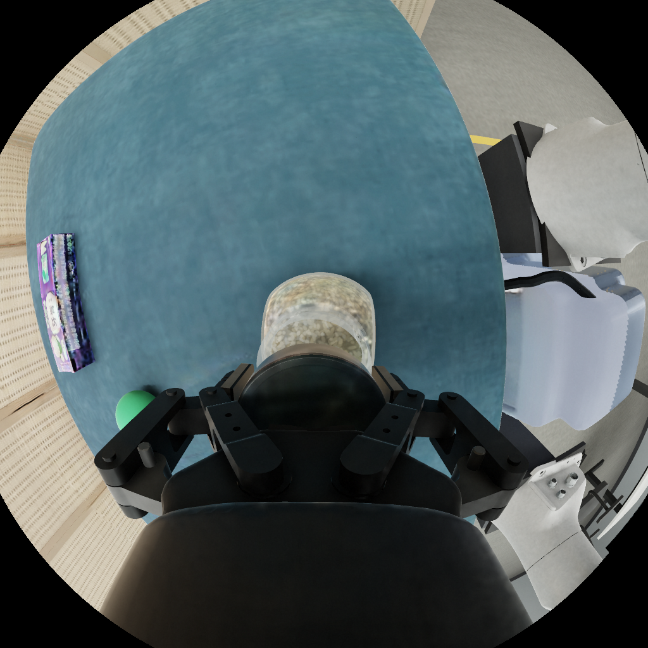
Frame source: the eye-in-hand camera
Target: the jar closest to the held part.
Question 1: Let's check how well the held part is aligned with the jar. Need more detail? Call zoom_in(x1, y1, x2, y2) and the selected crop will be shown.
zoom_in(190, 230, 440, 480)
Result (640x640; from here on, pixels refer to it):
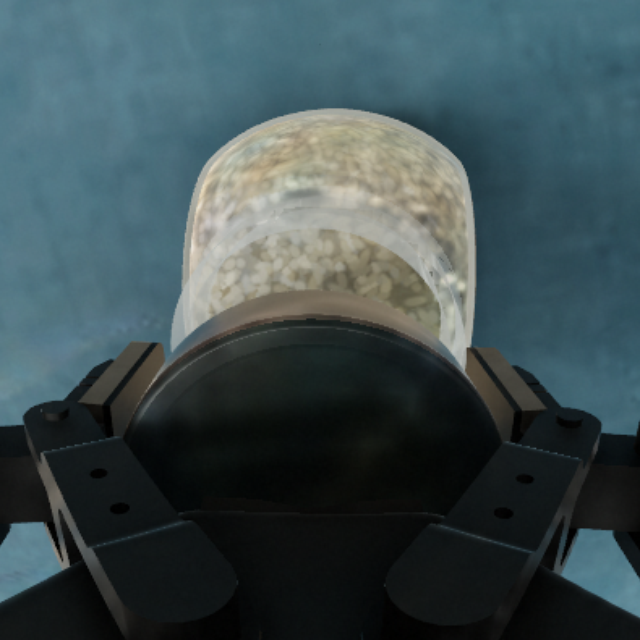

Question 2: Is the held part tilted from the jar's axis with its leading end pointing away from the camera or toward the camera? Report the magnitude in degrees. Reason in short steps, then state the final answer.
If it were straight, the held part would be seen about 33° from end-on
It's seen about 26° from end-on
Its rear end leans 33 - 26 = 7° toward the camera, so its leading end points away from the camera
Answer: away, 7°

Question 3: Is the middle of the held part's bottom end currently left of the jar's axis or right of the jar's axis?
right

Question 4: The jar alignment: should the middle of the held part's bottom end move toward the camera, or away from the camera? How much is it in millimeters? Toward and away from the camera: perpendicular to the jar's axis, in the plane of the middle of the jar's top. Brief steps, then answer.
Leading end at (312, 457), jar at (316, 360)
Gap along the axis ≈ 14.9 mm
Pushed straight on, it lands at (318, 419)
Its miss has a component of 58.2 px away from the camera
Scale that way ≈ 4.29 px/mm
Offset = 58.2 / 4.29 = 13.6 mm
Answer: toward, 13.6 mm

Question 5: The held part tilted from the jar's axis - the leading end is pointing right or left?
left

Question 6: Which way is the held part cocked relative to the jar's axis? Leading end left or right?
left

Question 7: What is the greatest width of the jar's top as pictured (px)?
297 px

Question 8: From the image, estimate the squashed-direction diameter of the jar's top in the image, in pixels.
269 px

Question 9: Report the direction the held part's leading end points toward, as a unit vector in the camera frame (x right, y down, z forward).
[-0.05, -0.12, 0.99]

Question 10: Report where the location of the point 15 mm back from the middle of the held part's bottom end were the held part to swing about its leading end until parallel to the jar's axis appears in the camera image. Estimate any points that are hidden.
(304, 504)
